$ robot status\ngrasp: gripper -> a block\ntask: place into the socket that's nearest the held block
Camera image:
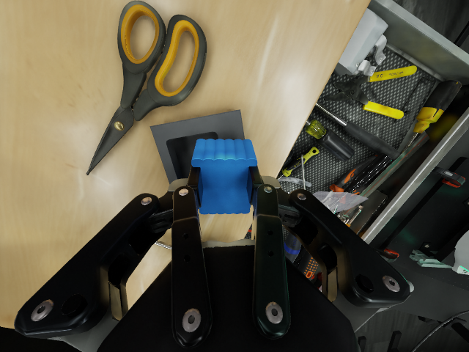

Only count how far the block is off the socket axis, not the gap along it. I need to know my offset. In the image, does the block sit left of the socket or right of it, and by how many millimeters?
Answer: Right of it, 23.2 mm
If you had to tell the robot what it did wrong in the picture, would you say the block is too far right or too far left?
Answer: I'd say it's too far right.
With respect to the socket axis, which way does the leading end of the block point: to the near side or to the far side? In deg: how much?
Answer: 19.5° to the near side
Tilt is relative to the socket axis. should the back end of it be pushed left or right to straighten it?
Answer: left
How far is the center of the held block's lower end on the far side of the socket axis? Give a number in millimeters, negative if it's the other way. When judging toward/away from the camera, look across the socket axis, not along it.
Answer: -11.0
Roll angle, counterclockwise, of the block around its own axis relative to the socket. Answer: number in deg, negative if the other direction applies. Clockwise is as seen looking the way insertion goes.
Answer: -10.9
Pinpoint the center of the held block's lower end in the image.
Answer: (224, 168)
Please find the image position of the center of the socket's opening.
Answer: (199, 168)
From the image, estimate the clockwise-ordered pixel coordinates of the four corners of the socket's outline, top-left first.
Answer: (165, 140), (217, 130), (230, 193), (184, 201)
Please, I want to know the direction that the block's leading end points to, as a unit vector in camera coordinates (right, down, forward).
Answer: [-0.07, -0.66, 0.75]
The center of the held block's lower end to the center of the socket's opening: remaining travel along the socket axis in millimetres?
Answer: Hard to tell from this far: about 9 to 27 mm. A closer look would help.
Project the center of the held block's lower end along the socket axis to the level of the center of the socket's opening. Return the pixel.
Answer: (224, 164)
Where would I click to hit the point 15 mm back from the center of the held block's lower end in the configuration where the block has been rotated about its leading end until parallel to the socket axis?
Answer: (224, 174)
